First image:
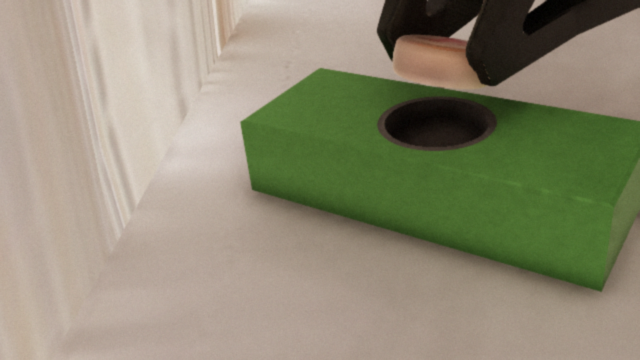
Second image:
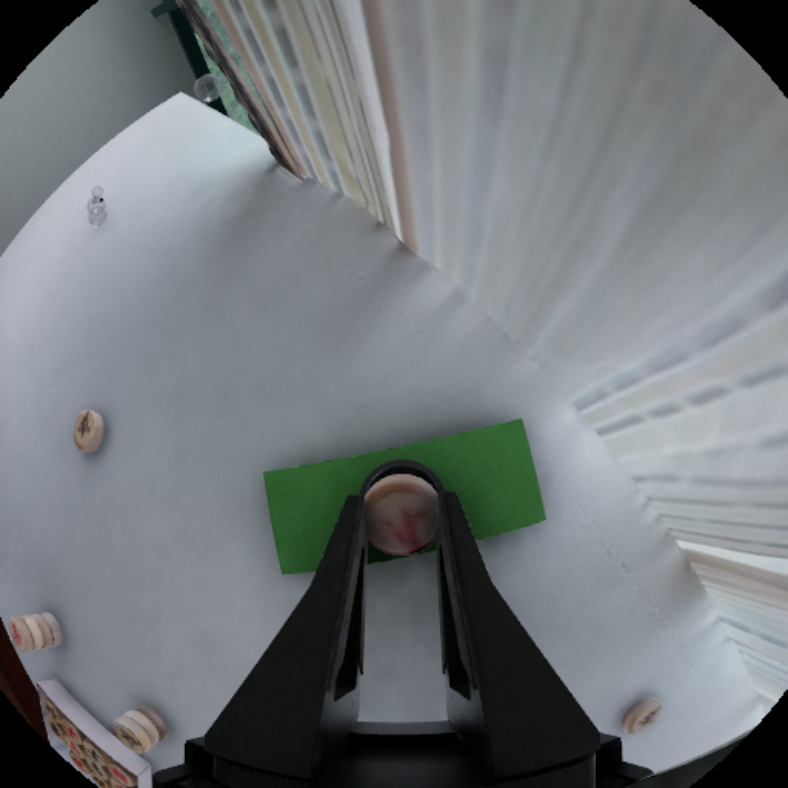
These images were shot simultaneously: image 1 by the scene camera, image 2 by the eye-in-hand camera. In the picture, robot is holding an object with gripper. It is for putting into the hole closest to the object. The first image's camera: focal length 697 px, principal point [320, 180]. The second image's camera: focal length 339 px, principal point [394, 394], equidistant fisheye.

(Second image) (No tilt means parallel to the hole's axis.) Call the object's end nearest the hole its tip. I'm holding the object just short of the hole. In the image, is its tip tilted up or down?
Up
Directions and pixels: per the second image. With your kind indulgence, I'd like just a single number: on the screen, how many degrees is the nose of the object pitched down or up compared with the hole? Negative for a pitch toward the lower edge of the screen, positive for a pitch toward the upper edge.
+17°
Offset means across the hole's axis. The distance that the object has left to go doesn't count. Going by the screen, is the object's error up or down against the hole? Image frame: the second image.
The error is down on the screen.
